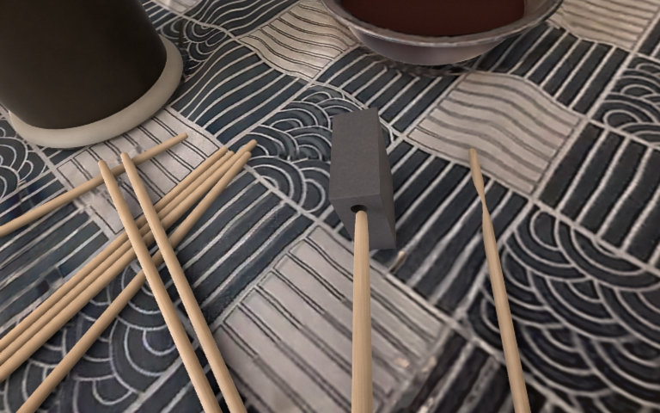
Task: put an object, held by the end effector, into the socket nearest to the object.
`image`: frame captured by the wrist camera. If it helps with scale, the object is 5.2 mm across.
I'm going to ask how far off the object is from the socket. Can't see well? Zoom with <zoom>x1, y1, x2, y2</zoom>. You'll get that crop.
<zoom>310, 170, 410, 270</zoom>
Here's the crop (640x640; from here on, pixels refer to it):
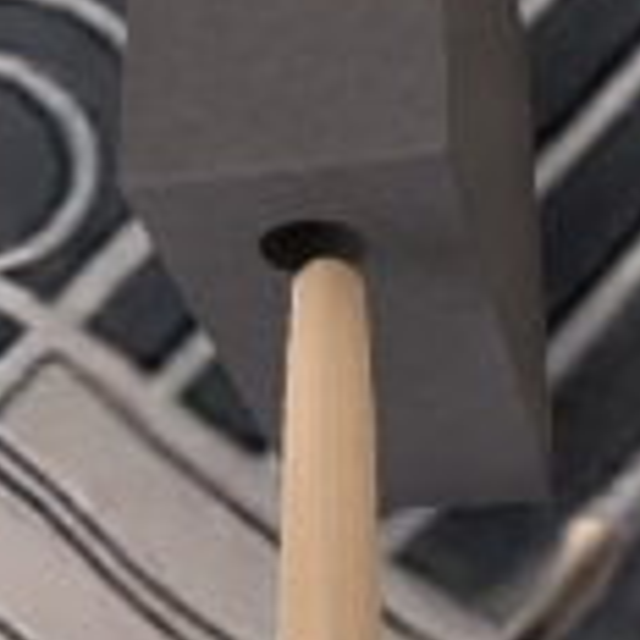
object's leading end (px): (328, 274)
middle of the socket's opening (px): (312, 247)
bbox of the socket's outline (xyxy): [257, 219, 368, 274]
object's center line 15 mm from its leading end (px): (329, 495)
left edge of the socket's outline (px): (256, 247)
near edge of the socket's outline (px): (312, 219)
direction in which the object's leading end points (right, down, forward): [0.06, -0.75, 0.65]
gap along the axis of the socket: 2.9 mm
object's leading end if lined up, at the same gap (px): (312, 290)
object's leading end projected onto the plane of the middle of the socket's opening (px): (328, 230)
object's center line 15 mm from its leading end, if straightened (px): (329, 521)
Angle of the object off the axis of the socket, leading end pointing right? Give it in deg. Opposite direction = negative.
0
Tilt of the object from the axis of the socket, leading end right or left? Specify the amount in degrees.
0 deg
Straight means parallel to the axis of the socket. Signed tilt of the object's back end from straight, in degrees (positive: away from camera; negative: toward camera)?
-11°
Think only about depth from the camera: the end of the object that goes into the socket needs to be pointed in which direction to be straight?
Toward the camera
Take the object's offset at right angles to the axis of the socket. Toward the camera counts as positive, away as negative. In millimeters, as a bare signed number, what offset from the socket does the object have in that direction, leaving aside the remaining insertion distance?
2.0
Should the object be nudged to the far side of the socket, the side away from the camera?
Yes
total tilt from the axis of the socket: 11 deg
